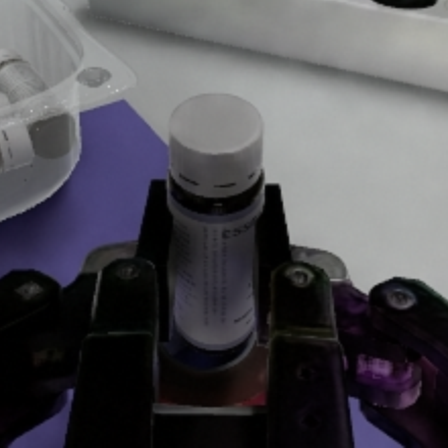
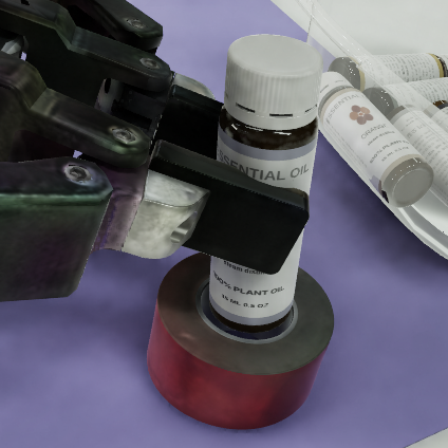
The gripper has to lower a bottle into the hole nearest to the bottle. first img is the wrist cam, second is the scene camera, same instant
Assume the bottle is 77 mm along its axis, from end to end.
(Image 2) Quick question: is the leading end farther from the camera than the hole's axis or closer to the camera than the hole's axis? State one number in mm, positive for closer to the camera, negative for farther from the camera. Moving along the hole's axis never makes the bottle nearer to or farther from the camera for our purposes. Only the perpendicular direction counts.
2.2

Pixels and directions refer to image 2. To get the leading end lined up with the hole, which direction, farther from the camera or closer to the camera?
farther

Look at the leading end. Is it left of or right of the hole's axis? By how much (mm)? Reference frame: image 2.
1.0 mm right

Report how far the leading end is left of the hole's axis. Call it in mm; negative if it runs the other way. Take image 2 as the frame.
-1.0

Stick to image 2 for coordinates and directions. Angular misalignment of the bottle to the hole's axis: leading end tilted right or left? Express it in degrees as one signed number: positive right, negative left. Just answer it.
7

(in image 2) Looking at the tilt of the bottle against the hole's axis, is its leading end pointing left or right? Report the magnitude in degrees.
7° right
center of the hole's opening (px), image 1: x=207, y=327
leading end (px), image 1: x=215, y=320
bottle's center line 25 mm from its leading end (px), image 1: x=215, y=267
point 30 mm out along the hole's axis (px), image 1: x=207, y=252
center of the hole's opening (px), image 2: x=247, y=305
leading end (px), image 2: x=250, y=306
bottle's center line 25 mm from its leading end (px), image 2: x=257, y=237
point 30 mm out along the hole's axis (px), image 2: x=268, y=224
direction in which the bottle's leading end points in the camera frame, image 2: [-0.14, 0.77, 0.62]
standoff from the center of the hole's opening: 2.2 mm
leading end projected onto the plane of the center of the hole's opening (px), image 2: x=248, y=311
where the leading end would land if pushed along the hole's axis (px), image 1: x=215, y=325
